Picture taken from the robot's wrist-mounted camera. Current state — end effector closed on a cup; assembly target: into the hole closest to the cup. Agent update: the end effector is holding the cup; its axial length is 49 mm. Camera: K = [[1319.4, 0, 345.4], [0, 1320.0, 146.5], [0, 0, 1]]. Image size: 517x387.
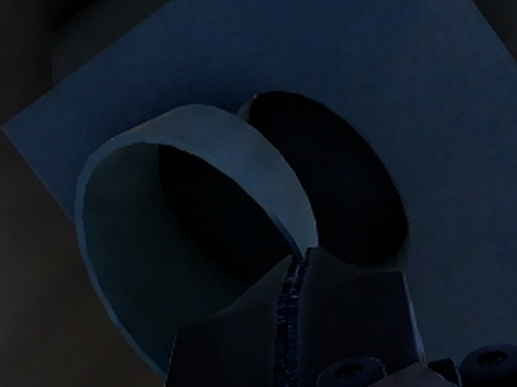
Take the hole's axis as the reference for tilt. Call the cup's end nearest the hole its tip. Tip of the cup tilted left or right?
Left
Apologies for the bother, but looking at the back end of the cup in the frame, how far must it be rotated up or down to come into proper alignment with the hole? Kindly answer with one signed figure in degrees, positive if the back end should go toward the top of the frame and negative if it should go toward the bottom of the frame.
+3°
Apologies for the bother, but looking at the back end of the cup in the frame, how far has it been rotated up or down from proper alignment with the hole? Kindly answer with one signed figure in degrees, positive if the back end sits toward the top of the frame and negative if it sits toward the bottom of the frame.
-3°
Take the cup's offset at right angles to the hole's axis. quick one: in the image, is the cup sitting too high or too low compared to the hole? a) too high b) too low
a
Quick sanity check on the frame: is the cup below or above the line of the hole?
Above
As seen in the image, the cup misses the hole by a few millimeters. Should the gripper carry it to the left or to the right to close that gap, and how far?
To the right, 13.1 mm
